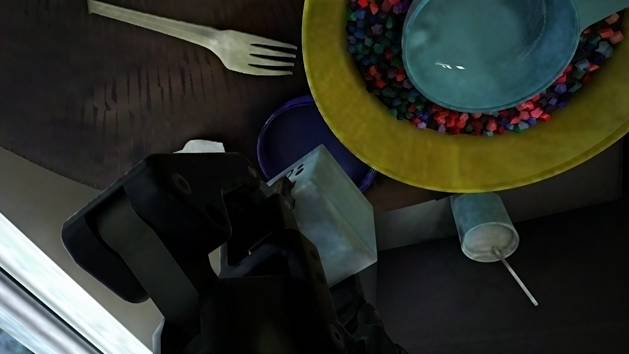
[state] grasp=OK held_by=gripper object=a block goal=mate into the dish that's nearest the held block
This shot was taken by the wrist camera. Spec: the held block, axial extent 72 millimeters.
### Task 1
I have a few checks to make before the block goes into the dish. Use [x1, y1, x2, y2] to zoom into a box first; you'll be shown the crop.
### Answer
[180, 0, 530, 350]
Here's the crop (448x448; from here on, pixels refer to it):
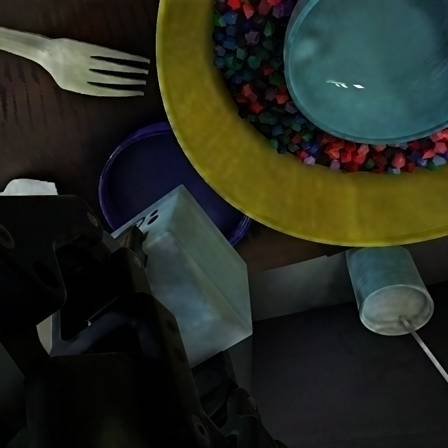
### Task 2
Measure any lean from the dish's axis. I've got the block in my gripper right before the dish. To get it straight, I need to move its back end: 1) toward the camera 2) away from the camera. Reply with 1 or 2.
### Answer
2
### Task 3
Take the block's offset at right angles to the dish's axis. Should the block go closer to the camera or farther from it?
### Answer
Farther
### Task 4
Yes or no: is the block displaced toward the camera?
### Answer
Yes
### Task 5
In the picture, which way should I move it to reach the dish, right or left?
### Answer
left
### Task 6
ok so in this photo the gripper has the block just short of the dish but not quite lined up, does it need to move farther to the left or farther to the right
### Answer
farther to the left
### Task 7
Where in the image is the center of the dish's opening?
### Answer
(174,202)
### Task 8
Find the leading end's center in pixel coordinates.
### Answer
(170,254)
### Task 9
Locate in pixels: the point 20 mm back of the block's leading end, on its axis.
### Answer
(165,273)
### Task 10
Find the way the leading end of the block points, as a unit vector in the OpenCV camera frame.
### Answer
[0.10, -0.35, 0.93]
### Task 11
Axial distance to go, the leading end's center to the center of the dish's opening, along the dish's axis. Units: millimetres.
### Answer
69 mm
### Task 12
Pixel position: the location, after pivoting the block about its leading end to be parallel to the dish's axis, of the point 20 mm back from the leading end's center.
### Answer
(163,283)
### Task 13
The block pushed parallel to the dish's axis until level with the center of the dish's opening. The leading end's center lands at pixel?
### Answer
(189,179)
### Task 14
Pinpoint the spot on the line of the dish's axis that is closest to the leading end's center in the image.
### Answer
(153,279)
